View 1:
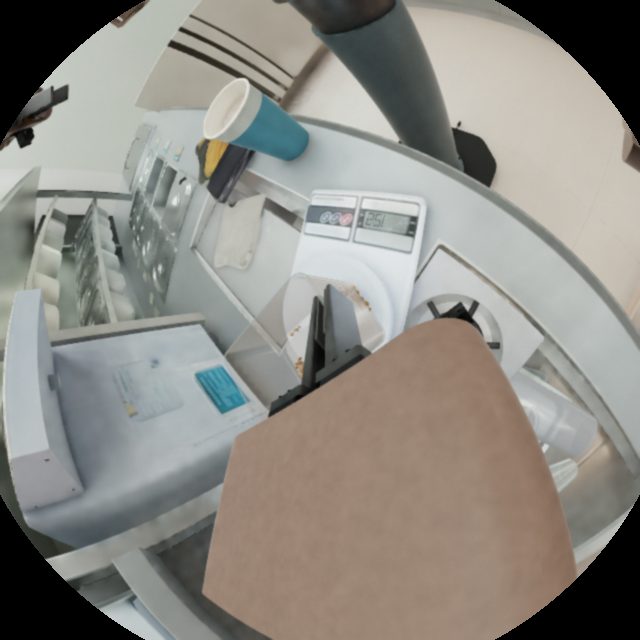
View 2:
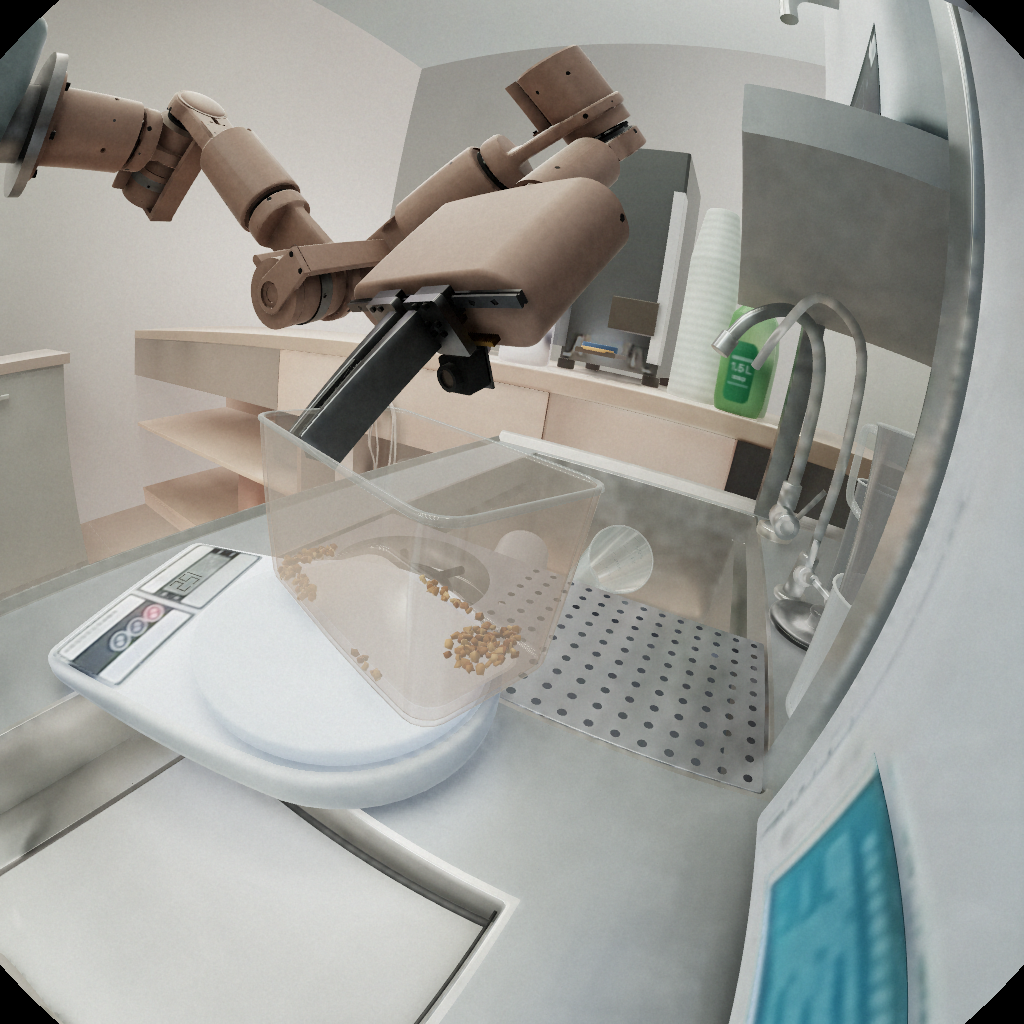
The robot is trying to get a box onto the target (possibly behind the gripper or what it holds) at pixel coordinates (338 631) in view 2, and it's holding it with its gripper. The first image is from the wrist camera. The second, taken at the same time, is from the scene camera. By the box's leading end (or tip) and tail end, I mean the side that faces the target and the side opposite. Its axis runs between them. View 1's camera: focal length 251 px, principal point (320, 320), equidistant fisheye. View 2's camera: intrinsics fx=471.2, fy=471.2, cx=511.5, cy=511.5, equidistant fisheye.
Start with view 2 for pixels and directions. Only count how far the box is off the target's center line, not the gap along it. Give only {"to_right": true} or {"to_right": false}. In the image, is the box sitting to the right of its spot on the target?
{"to_right": true}
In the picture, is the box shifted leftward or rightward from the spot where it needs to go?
It's shifted rightward.
